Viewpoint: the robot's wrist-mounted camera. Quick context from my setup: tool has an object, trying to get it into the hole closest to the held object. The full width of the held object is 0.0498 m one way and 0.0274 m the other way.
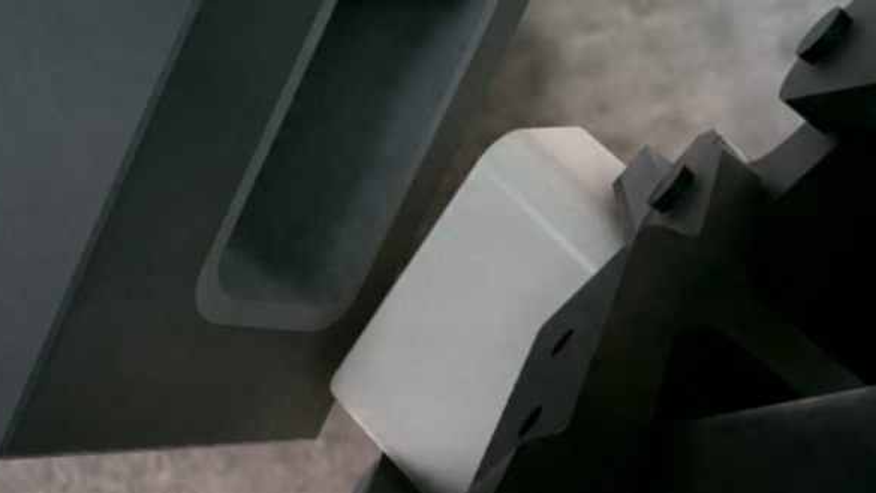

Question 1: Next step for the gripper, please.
Swing the object's back end 13° up in the image and 9° closer to the camera, pivoting on its leading end. Twist it 12° clockwise, as seen from its back end. Move the object 9 mm up in the image and 24 mm closer to the camera. Then push it straight in.
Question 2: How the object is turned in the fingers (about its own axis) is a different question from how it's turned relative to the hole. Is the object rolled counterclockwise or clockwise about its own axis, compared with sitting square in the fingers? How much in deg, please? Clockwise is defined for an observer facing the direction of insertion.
11° counterclockwise
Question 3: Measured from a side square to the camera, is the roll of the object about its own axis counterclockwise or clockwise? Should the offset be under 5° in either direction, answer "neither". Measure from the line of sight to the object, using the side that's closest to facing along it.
Counterclockwise
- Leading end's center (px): [453, 261]
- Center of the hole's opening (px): [359, 129]
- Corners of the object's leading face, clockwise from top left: [497, 126], [592, 123], [420, 362], [315, 399]
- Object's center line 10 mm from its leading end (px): [500, 307]
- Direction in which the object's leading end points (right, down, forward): [-0.66, -0.67, 0.34]
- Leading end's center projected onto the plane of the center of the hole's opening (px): [411, 235]
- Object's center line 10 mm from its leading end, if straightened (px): [506, 293]
